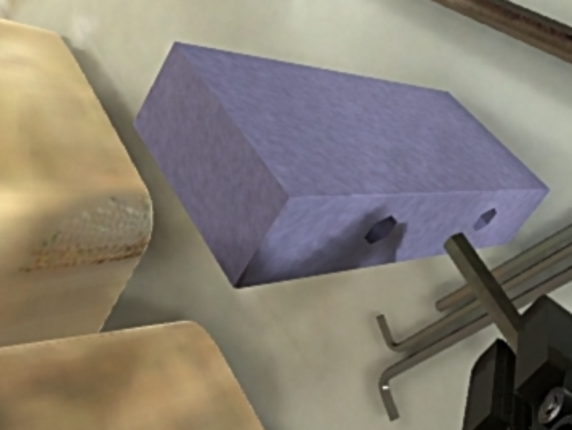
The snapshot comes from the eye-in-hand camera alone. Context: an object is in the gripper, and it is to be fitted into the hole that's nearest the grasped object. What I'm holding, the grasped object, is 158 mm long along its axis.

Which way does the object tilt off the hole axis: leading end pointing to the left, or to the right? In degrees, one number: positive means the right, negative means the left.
6

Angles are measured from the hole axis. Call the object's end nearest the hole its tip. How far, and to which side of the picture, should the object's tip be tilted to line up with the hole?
6° to the left

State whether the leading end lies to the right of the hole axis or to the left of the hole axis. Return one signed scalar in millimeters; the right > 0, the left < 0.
9.4

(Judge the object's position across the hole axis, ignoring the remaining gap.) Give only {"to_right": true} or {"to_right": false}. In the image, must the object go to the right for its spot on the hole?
{"to_right": false}

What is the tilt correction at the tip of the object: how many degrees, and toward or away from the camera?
4° toward the camera

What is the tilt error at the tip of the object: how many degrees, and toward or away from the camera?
4° away from the camera

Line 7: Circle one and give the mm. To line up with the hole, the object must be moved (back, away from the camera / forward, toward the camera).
Back, away from the camera, 4.4 mm

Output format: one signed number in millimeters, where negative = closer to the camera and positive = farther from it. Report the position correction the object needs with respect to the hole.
4.4
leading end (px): (453, 240)
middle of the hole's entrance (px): (380, 230)
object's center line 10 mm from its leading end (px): (482, 282)
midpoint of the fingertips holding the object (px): (549, 355)
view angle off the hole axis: 65°
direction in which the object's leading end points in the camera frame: [-0.50, -0.65, 0.57]
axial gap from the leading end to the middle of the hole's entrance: 13.5 mm
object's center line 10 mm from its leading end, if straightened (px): (488, 279)
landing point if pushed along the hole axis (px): (410, 191)
